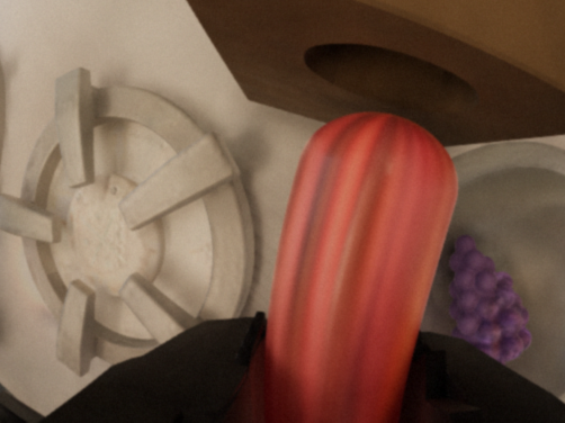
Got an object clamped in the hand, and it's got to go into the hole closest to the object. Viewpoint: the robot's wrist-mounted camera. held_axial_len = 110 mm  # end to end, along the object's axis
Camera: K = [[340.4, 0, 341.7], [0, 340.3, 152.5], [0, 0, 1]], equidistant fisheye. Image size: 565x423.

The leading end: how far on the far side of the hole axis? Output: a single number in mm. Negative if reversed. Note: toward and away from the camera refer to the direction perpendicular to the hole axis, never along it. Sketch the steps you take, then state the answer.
Leading end at (374, 113), hole at (389, 82)
Gap along the axis ≈ 6.3 mm
Pushed straight in, it lands at (384, 77)
Its miss has a component of 3.3 px to the near side
Scale that way ≈ 1.77 px/mm
Offset = 3.3 / 1.77 = 1.9 mm
Final answer: -1.9
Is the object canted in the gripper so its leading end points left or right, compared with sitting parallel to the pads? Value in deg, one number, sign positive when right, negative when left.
-1
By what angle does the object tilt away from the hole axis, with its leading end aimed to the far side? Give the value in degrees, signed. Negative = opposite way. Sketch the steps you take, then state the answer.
If it were straight, the object would be seen about 78° from end-on
It's seen about 80° from end-on
Its tail end leans 80 - 78 = 2° to the far side, so its leading end points to the near side
Final answer: -2
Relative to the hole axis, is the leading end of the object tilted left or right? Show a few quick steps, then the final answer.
Leading end at (374, 113)
50 mm back along its center line: (356, 386)
If it were straight, that would be at (296, 381)
The difference has a component of 59.7 px right
At about 5.43 px/mm, that's 59.7 / 5.43 = 11.0 mm
Its tail end leans asin(11.0 / 50) = 13° that way, so its leading end points left
Final answer: Left
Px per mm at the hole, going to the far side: 1.7
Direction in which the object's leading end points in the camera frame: [0.05, -1.00, 0.05]
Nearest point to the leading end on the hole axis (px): (380, 117)
